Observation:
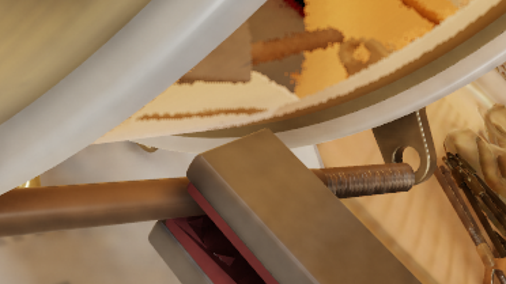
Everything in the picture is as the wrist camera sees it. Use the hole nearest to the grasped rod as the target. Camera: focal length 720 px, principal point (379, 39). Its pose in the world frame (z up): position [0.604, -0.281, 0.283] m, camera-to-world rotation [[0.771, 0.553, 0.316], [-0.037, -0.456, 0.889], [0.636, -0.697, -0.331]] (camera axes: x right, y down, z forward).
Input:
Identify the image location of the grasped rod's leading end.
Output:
(406, 176)

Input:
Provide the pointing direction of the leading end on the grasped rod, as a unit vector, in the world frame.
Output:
[0.81, 0.57, 0.15]

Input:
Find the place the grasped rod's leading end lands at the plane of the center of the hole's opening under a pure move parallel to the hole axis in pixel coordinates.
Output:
(430, 170)

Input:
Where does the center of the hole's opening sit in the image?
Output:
(406, 160)

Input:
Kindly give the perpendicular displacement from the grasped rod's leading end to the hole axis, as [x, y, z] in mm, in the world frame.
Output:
[-4.1, 3.8, -3.2]

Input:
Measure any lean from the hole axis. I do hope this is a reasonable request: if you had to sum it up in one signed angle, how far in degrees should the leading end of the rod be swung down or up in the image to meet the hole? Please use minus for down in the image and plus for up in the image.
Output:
+6°

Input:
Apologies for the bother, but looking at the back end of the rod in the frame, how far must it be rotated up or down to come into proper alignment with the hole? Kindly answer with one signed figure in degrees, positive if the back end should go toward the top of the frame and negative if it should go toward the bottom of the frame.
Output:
-6°

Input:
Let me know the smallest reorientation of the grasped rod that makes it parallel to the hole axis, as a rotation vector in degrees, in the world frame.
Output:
[-7, 6, 12]

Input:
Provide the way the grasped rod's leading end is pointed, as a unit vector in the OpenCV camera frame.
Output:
[0.70, 0.08, 0.71]

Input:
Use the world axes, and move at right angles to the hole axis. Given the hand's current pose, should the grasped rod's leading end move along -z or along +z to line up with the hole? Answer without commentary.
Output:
-z

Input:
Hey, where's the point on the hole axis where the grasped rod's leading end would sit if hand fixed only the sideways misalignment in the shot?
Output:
(381, 166)

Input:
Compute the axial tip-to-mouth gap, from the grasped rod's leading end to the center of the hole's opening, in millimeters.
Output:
12 mm

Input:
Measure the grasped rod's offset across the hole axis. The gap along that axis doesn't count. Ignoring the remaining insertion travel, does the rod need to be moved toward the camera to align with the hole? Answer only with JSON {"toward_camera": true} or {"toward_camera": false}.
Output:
{"toward_camera": false}

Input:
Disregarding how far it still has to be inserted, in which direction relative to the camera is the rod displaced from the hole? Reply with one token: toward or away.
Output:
toward

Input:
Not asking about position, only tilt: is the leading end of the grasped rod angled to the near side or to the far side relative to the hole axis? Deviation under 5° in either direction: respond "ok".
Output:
Near side

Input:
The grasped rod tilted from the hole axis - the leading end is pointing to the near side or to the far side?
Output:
Near side

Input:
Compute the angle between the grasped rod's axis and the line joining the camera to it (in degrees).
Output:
42°

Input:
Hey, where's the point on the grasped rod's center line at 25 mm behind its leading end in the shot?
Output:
(320, 184)
